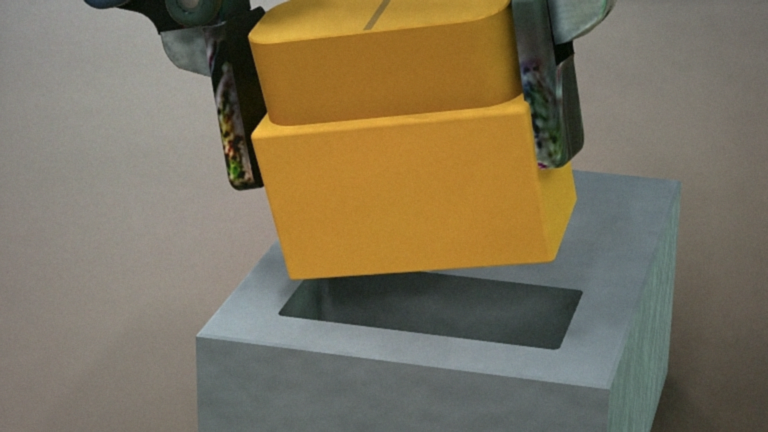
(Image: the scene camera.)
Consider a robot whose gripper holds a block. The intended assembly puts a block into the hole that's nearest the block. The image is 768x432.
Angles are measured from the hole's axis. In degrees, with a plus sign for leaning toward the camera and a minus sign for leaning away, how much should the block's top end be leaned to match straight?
-4°
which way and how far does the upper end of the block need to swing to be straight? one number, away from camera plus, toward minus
+4°
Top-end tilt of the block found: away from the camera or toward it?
The top end is tilted 4° toward the camera.
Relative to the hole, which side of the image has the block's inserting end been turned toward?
Right
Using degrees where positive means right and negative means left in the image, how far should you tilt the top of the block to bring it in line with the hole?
13°
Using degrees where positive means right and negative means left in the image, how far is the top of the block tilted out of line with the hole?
-13°
